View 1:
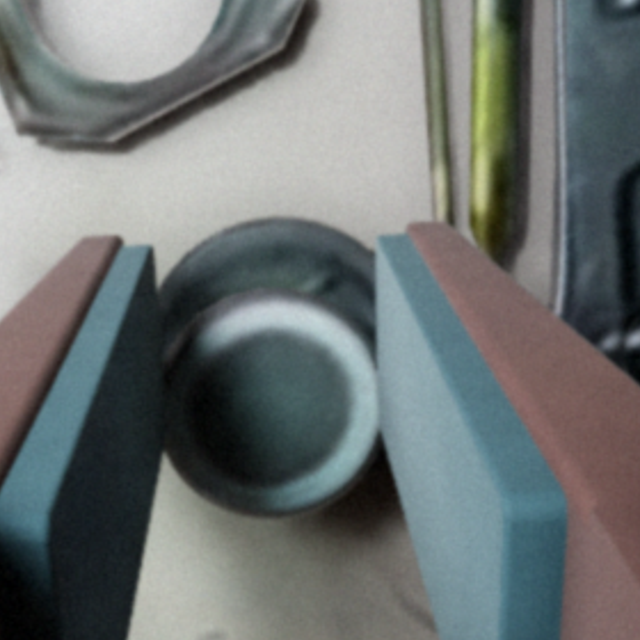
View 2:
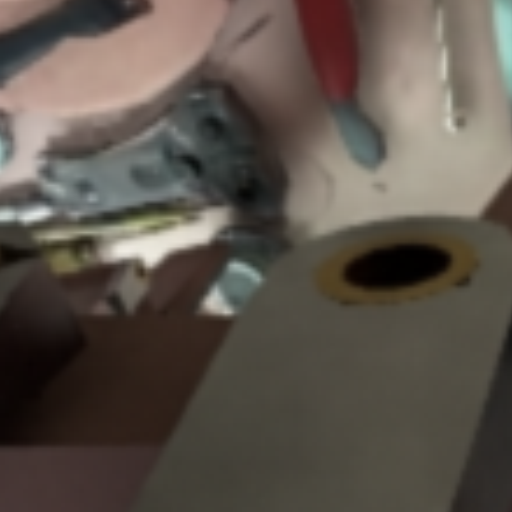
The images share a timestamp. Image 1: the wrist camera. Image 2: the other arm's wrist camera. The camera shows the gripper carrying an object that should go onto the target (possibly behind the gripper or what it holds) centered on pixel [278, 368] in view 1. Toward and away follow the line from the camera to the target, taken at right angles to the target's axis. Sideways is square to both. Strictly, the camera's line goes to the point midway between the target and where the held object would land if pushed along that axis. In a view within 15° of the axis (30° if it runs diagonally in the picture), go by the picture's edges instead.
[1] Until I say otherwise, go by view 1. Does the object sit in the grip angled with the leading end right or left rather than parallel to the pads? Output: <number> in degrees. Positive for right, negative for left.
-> -0.1
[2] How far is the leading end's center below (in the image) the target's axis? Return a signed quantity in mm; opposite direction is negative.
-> 2
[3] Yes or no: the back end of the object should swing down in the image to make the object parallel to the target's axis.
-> yes
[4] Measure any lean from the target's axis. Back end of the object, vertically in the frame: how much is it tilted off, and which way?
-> 5.7°, up
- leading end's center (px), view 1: (272, 402)
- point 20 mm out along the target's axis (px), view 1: (268, 409)
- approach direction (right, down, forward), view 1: [0.05, -0.23, 0.97]
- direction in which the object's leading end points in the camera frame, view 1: [-0.01, -0.14, 0.99]
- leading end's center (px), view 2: (243, 285)
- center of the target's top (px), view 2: (250, 269)
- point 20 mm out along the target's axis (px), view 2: (227, 300)
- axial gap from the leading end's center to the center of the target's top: 10 mm
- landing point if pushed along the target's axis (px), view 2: (255, 269)
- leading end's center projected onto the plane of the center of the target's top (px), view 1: (277, 382)
